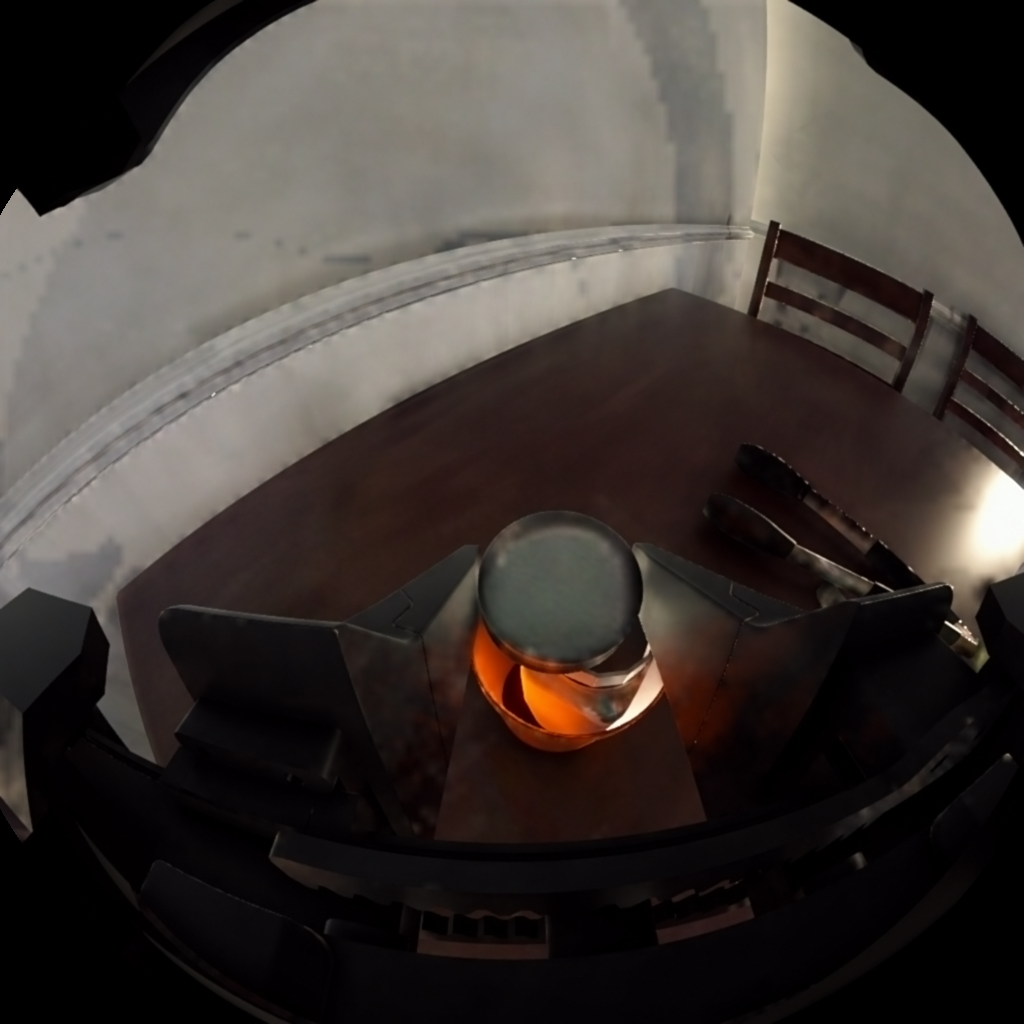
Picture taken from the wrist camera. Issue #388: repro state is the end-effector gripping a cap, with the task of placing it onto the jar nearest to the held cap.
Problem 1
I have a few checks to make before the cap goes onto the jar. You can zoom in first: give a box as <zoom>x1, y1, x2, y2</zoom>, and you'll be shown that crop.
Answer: <zoom>340, 370, 740, 770</zoom>
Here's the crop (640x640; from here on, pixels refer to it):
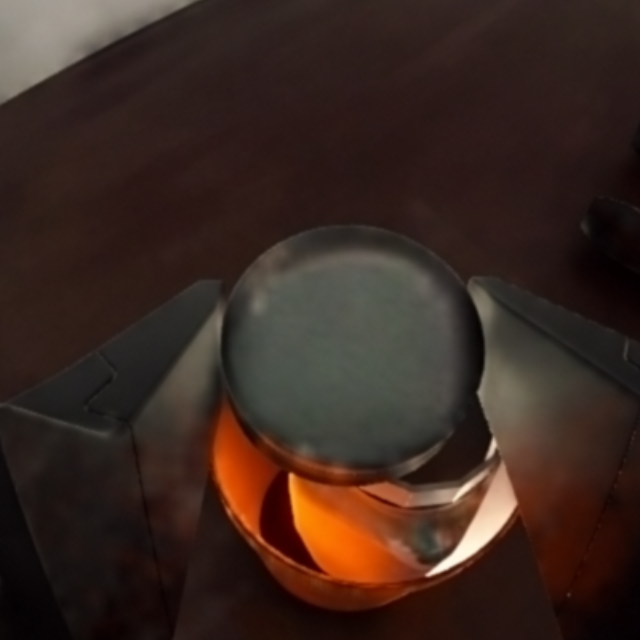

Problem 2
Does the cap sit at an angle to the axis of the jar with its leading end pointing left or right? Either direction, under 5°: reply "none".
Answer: none

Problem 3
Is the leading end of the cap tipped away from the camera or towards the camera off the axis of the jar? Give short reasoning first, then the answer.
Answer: Leading end at [347, 366]
10 mm back along its center line: [353, 342]
If it were straight, that would be at [352, 334]
The difference has a component of 7.1 px towards the camera
At about 5.38 px/mm, that's 7.1 / 5.38 = 1.3 mm
Its upper end leans asin(1.3 / 10) = 7° that way, so its leading end points away from the camera
So: away

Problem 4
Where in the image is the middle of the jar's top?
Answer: [423, 405]

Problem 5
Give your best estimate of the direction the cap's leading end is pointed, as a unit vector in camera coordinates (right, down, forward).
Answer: [0.00, 0.56, 0.83]

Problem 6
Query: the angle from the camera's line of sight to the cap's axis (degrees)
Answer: 22°

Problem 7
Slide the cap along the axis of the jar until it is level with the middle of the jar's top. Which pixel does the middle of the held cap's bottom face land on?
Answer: [341, 408]

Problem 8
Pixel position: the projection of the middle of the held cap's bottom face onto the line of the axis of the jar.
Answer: [438, 364]
